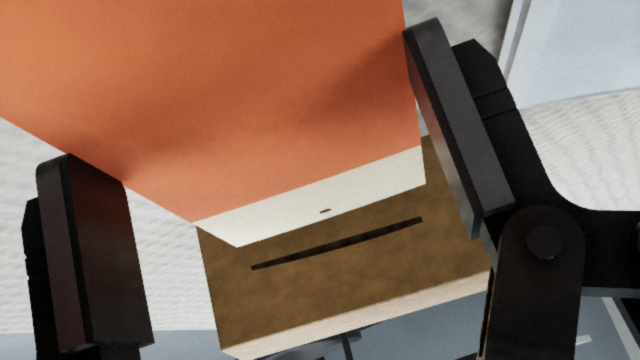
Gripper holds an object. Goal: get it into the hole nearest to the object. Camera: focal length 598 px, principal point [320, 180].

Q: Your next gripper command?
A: Swing the object's back end 7 degrees right and 3 degrees to the far side, pivoting on its leading end. Then guide it straight in.
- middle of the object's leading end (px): [329, 216]
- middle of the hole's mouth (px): [337, 244]
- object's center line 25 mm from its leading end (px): [313, 196]
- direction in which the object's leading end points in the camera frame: [0.21, 0.29, 0.93]
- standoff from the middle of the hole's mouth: 36 mm
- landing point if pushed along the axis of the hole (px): [337, 245]
